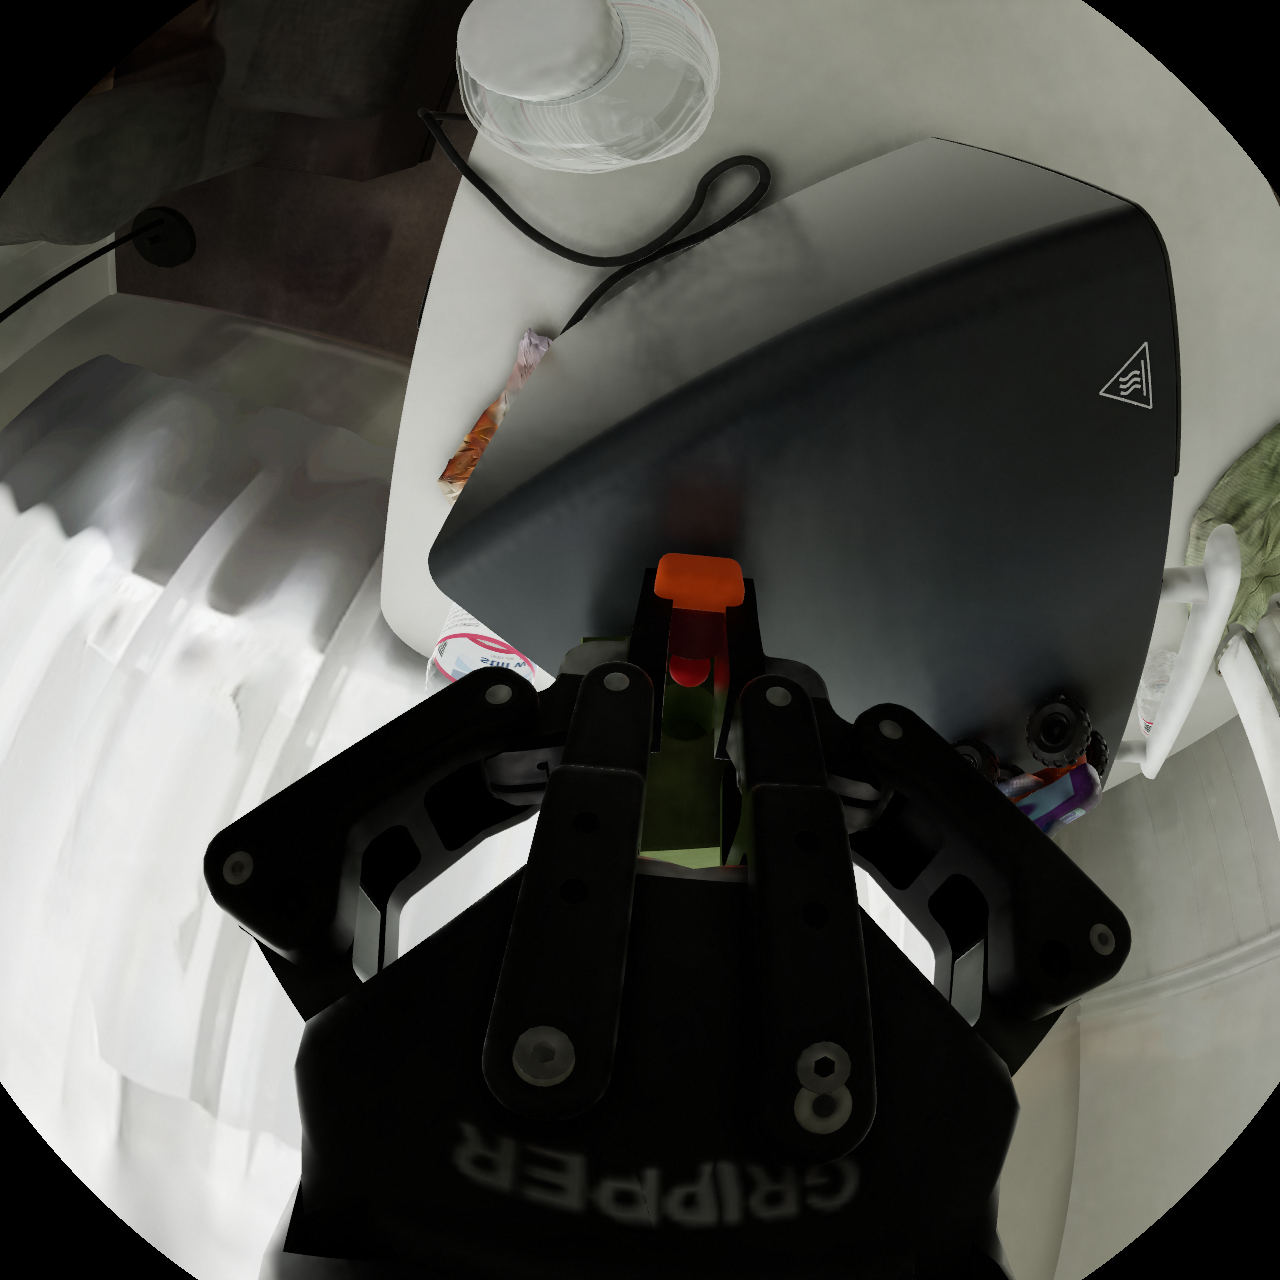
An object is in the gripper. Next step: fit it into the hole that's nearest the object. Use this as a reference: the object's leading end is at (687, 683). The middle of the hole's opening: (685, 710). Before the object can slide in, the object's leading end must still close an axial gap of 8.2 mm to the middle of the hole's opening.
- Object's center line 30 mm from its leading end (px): (700, 569)
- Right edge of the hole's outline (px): (718, 715)
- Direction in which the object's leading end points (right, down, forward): [-0.05, 0.86, 0.51]
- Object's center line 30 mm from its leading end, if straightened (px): (698, 600)
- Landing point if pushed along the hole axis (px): (685, 701)
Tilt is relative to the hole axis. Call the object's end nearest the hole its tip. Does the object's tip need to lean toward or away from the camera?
It needs to lean away from the camera.
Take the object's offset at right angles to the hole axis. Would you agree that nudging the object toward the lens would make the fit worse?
No
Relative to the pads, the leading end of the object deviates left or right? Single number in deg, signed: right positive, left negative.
0
